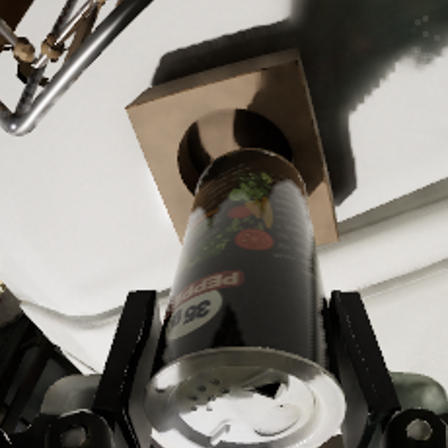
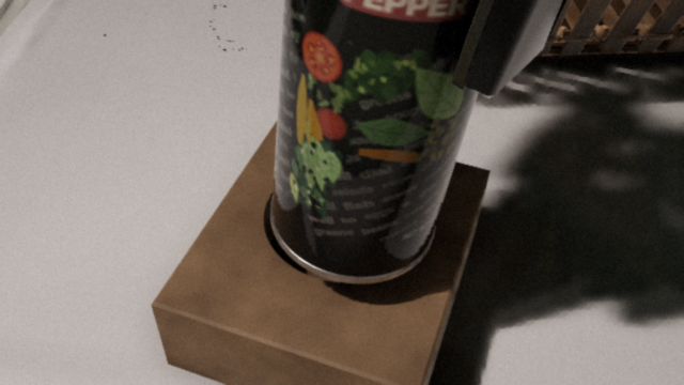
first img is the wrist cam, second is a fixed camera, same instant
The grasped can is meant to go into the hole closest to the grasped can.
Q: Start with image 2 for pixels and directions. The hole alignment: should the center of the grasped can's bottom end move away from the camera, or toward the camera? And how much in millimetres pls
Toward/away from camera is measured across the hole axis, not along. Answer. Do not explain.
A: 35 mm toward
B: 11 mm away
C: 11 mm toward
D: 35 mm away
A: B
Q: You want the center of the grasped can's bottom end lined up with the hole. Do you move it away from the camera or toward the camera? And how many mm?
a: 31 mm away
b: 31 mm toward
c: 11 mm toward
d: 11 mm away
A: d
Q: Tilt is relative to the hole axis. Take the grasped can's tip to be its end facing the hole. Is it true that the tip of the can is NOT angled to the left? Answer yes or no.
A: no
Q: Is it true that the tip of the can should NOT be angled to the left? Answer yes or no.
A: yes
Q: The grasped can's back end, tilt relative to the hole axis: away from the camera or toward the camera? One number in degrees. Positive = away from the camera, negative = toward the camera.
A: -1
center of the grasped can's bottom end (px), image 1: x=250, y=199
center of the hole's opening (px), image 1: x=234, y=164
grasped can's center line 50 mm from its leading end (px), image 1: x=248, y=286
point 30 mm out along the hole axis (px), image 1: x=222, y=203
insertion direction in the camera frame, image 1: [0.11, -0.54, 0.84]
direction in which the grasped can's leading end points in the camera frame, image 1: [0.03, -0.51, 0.86]
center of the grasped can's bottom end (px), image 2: x=352, y=217
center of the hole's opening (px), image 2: x=346, y=216
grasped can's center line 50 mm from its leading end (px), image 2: x=384, y=47
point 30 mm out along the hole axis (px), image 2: x=350, y=130
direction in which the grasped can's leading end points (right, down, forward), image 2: [-0.11, 0.68, 0.72]
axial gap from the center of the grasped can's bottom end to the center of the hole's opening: 12 mm
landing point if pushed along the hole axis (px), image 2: x=350, y=248
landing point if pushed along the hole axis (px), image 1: x=253, y=184
